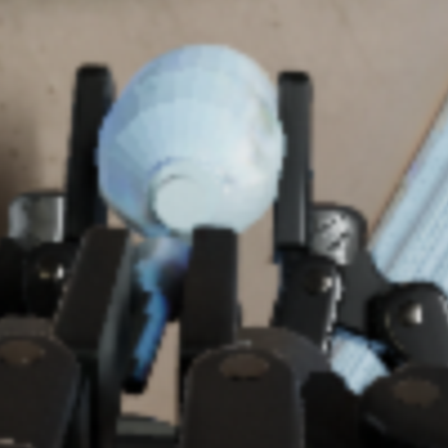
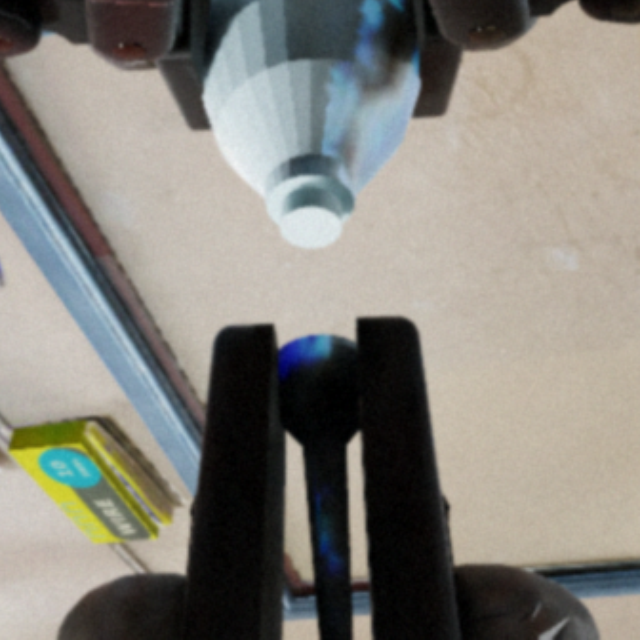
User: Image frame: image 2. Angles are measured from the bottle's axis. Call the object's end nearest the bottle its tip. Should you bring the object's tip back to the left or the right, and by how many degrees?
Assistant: The right, 2°
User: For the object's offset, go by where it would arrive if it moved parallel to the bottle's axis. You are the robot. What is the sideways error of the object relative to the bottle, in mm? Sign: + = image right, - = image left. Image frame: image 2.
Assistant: +0.9 mm
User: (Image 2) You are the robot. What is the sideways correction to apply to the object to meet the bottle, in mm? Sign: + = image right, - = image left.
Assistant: -0.9 mm
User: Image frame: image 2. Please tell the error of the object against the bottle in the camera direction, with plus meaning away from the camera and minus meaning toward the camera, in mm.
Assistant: -3.8 mm
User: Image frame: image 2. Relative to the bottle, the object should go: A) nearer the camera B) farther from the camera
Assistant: B
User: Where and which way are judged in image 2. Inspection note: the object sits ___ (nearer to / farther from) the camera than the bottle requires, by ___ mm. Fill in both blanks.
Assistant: Nearer to, 3.8 mm
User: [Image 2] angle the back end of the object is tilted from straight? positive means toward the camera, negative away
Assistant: +6°
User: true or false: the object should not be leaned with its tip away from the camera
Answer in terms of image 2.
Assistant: true
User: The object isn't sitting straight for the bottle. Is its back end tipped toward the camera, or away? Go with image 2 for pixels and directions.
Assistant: Toward
